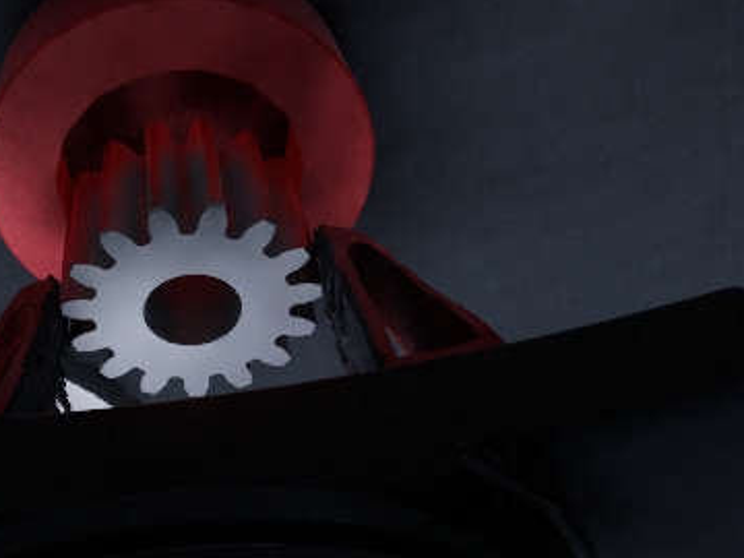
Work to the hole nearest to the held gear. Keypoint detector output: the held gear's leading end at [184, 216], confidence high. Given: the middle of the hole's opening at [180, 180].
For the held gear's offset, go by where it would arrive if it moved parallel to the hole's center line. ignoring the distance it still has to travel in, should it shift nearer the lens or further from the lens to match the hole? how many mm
nearer the lens, 6.0 mm

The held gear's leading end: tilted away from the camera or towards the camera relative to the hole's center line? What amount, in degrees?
0 degrees

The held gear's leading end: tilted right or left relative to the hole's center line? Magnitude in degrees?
1 degree right
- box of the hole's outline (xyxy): [55, 69, 303, 274]
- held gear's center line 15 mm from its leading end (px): [189, 269]
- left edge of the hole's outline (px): [57, 194]
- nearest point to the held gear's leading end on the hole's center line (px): [181, 189]
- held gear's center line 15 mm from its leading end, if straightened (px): [190, 269]
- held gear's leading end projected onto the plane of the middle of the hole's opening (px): [183, 207]
